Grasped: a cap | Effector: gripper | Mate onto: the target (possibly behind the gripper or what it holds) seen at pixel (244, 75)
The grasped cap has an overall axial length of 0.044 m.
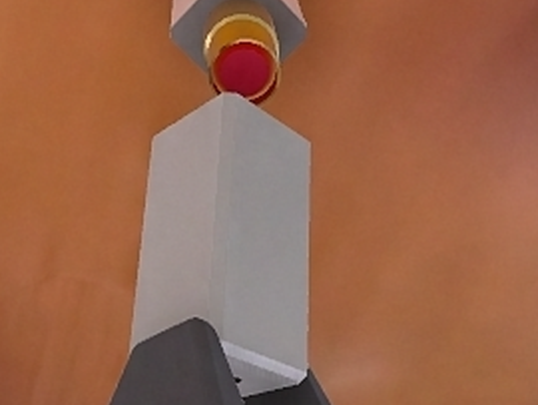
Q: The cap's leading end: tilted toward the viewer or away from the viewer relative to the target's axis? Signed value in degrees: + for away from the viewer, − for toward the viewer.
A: -29.5

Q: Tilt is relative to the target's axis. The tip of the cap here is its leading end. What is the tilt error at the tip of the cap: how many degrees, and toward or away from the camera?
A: 29.5° toward the camera

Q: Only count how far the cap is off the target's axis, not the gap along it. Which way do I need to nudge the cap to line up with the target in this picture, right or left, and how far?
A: Right, 3.7 mm

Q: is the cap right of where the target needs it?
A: no

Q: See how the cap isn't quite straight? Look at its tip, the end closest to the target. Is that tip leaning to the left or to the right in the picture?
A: Right

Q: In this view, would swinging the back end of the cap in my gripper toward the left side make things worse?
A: Yes

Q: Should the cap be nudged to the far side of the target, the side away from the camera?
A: No

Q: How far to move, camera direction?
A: 8.7 mm toward the camera.

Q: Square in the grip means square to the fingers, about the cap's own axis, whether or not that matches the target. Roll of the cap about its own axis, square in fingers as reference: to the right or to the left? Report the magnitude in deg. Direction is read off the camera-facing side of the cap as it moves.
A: 2.5 deg left
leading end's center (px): [231, 143]
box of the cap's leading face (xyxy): [146, 88, 316, 188]
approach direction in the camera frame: [-0.03, -0.60, 0.80]
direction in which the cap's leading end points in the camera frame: [0.06, -0.92, 0.39]
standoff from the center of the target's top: 9.0 mm
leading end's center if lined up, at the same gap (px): [247, 94]
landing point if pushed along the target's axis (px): [229, 122]
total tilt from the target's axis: 30.4 deg
